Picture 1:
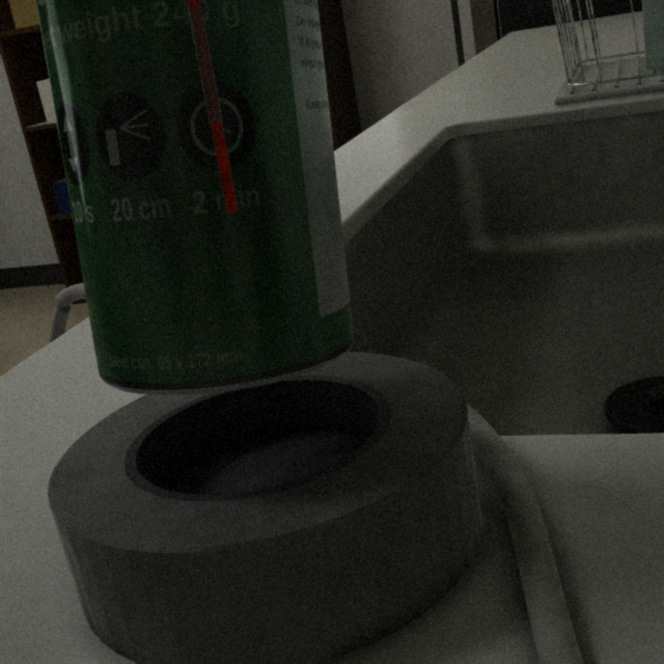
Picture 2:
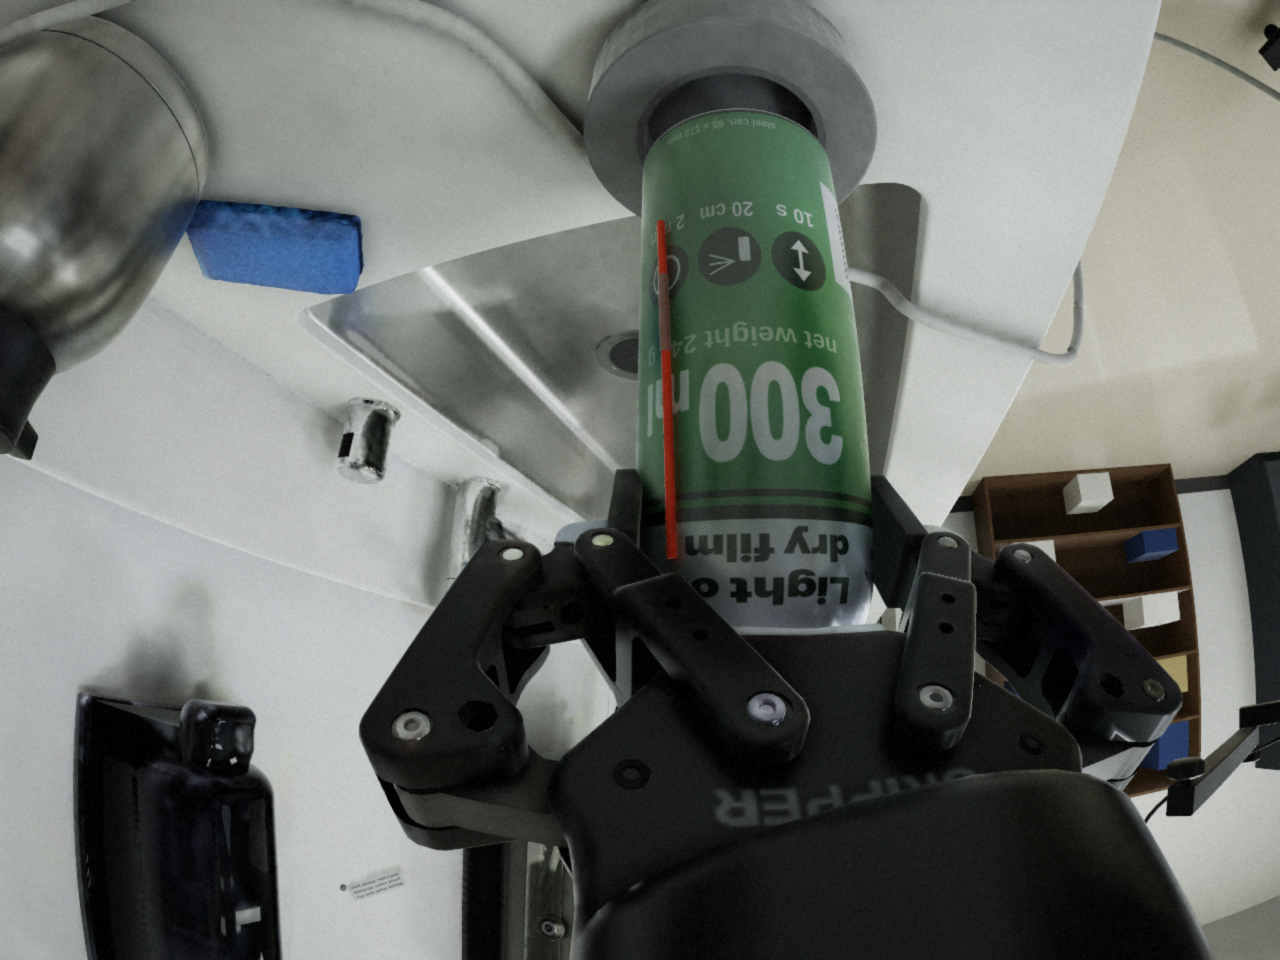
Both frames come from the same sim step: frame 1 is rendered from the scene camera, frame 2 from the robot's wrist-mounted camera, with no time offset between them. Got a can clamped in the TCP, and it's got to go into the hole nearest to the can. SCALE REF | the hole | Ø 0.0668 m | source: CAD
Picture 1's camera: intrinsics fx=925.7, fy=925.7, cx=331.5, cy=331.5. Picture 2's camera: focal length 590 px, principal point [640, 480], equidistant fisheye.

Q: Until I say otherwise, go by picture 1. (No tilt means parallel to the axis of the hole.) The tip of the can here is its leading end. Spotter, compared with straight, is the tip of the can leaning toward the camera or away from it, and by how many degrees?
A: Toward the camera, 7°

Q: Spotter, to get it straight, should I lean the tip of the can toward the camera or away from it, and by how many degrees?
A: Away from the camera, 7°

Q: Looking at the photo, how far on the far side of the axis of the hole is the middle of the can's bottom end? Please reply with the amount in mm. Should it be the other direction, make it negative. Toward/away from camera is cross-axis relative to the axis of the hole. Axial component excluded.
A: -3.6

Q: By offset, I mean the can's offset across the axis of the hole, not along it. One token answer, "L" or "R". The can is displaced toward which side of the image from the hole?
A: L

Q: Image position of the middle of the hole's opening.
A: [257, 430]

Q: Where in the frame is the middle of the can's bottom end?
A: [229, 362]

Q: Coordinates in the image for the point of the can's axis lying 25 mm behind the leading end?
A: [216, 267]

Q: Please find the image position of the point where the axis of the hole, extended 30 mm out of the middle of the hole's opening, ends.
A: [235, 328]

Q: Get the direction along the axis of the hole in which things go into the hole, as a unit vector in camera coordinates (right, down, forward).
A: [0.17, 0.93, 0.33]

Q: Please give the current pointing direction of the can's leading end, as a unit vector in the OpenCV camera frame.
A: [0.11, 0.97, 0.21]

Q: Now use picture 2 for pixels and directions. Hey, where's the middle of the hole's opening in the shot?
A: [731, 144]

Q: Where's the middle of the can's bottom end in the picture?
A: [736, 170]

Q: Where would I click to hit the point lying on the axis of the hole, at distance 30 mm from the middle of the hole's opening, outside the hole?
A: [735, 194]

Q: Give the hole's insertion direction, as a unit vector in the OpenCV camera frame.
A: [0.05, -0.94, 0.34]

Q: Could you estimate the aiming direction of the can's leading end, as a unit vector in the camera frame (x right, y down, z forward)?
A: [0.02, -0.98, 0.21]

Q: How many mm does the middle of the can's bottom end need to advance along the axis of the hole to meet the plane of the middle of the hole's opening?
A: 22.3 mm

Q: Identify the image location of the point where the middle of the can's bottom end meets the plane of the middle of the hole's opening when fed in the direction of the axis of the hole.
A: [732, 134]

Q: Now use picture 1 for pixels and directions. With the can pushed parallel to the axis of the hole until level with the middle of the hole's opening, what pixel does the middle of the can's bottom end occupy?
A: [246, 438]
